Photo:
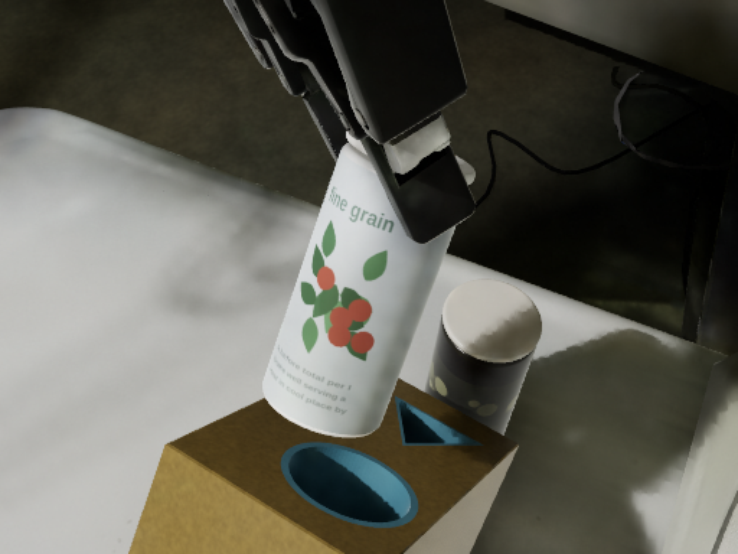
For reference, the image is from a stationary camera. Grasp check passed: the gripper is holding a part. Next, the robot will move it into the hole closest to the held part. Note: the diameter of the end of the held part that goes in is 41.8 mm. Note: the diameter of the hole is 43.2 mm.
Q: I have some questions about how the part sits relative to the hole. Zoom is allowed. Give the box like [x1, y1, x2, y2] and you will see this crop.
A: [120, 104, 570, 554]
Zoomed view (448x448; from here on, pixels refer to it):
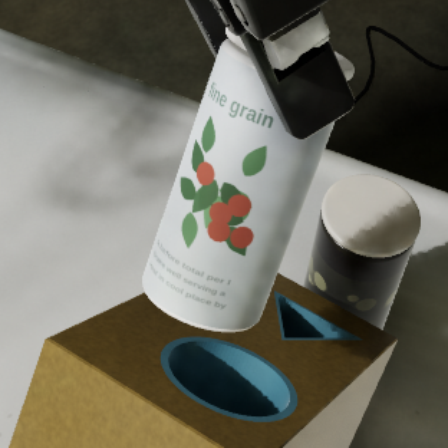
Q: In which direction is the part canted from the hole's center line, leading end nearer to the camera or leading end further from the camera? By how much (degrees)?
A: 0 degrees
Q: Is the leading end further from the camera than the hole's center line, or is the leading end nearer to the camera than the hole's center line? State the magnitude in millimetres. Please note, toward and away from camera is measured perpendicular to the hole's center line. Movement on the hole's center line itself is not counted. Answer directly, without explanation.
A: 0.9 mm further
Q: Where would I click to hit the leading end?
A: (199, 301)
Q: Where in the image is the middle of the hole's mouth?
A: (229, 377)
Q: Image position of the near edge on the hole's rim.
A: (219, 408)
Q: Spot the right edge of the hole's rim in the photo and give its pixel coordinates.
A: (289, 401)
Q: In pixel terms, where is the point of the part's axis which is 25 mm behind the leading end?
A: (224, 235)
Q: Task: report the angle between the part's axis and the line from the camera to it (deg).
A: 65
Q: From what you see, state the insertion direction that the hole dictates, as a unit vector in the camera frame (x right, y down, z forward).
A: [-0.34, 0.89, 0.30]
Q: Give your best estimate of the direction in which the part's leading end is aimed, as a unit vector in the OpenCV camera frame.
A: [-0.34, 0.89, 0.30]
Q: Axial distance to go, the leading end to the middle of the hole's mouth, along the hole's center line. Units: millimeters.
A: 21.3 mm
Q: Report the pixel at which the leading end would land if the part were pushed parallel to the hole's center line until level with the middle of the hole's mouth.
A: (178, 355)
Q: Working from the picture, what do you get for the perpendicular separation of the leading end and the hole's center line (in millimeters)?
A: 18.6
